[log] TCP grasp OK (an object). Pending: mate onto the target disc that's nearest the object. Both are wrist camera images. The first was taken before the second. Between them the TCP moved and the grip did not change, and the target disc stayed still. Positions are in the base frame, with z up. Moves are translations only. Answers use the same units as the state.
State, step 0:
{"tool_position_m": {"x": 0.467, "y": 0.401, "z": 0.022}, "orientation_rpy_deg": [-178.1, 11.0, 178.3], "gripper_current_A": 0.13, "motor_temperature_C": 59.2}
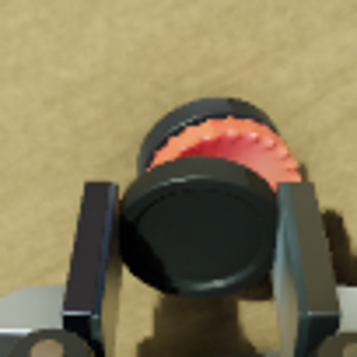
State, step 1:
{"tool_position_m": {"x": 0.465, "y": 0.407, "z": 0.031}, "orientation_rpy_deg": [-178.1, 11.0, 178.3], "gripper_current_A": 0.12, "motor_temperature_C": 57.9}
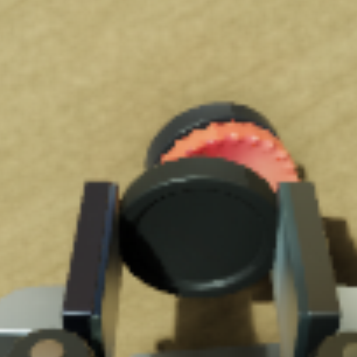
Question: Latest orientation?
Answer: [-178.1, 11.0, 178.3]
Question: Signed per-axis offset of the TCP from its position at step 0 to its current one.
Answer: {"x": -0.002, "y": 0.006, "z": 0.009}
